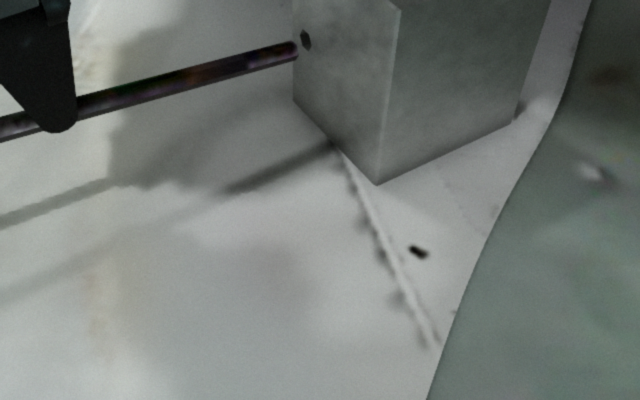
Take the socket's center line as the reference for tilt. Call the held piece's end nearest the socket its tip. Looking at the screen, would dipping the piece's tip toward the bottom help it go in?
No
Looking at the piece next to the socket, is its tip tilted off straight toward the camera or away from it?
Its tip is tilted off away from the camera.
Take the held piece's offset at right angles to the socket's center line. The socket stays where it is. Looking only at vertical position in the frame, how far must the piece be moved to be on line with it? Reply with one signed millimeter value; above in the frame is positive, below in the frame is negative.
+1.5 mm
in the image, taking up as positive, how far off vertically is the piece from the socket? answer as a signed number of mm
-1.5 mm
